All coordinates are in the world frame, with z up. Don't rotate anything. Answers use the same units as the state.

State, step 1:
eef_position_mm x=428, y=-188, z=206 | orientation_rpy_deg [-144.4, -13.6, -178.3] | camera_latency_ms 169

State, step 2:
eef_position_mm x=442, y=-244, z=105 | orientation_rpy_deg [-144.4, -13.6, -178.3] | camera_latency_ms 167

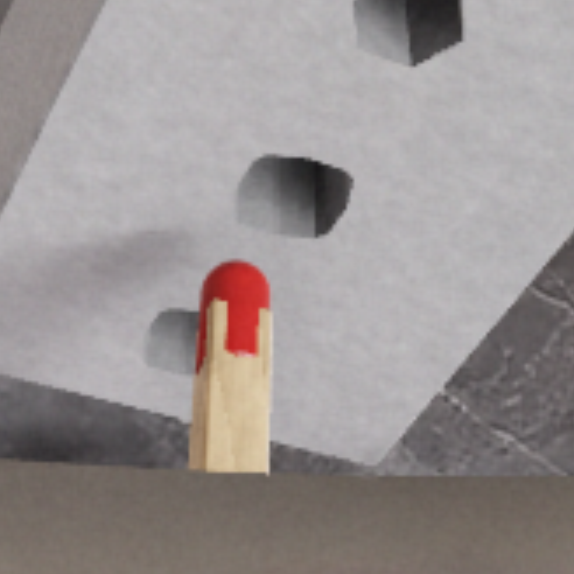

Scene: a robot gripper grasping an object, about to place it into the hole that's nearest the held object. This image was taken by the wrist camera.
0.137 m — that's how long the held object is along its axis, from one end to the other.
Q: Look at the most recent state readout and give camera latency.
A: 167 ms
